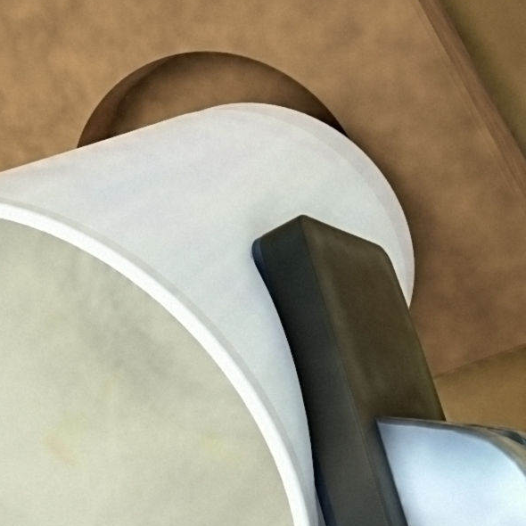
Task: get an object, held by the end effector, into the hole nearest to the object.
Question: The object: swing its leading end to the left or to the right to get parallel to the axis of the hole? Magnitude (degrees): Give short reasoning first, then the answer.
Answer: Leading end at (256, 258)
50 mm back along its center line: (144, 367)
If it were straight, that would be at (148, 363)
The difference has a component of 4.3 px to the left
At about 6.04 px/mm, that's 4.3 / 6.04 = 0.7 mm
Its tail end leans asin(0.7 / 50) = 1° that way, so its leading end points to the right
Answer: Left, 1 degree
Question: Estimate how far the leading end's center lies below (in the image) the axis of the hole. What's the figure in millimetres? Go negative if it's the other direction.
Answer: 5.9
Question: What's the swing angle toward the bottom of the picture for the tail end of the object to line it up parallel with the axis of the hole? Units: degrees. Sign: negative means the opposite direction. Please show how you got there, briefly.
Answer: Leading end at (256, 258)
50 mm back along its center line: (144, 367)
If it were straight, that would be at (148, 363)
The difference has a component of 4.7 px toward the bottom of the picture
At about 5.83 px/mm, that's 4.7 / 5.83 = 0.8 mm
Its tail end leans asin(0.8 / 50) = 1° that way, so its leading end points toward the top of the picture
Answer: -1
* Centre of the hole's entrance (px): (209, 219)
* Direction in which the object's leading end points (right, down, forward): [0.42, -0.36, 0.83]
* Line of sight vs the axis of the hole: 28 degrees
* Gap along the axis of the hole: 3.3 mm
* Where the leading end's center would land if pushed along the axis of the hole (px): (261, 253)
